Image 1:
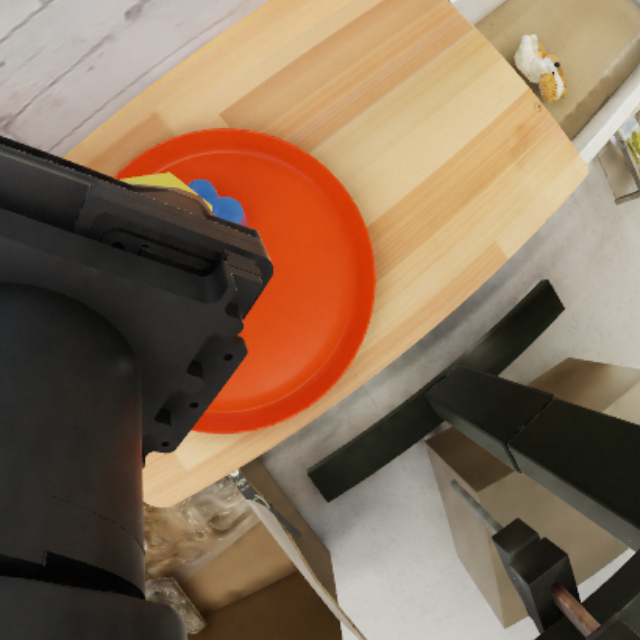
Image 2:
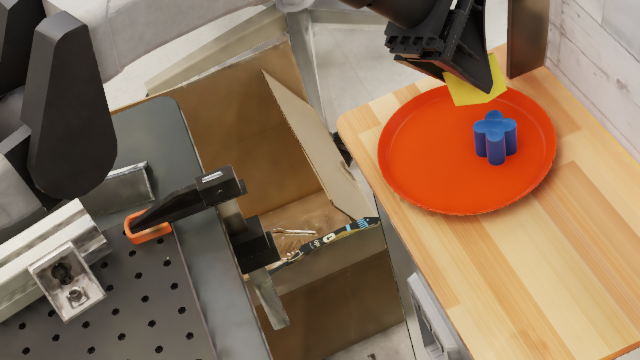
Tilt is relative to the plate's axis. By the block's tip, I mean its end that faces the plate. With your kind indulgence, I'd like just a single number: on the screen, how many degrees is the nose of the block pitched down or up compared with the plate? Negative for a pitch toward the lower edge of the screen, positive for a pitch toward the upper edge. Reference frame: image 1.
+18°

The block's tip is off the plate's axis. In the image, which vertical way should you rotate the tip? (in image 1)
Down

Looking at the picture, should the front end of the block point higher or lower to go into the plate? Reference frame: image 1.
lower

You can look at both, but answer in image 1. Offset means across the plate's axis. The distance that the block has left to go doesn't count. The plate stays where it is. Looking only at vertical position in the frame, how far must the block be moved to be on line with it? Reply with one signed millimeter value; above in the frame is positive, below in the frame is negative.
-20 mm

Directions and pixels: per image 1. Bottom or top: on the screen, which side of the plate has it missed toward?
top

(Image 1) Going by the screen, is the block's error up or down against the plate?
The error is up on the screen.

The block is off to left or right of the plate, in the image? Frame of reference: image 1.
Left

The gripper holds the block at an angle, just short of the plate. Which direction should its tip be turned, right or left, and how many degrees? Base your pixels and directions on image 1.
Left, 20 degrees

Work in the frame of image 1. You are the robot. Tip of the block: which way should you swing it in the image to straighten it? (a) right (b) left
b

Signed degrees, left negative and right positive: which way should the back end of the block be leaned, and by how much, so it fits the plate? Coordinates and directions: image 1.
+20°
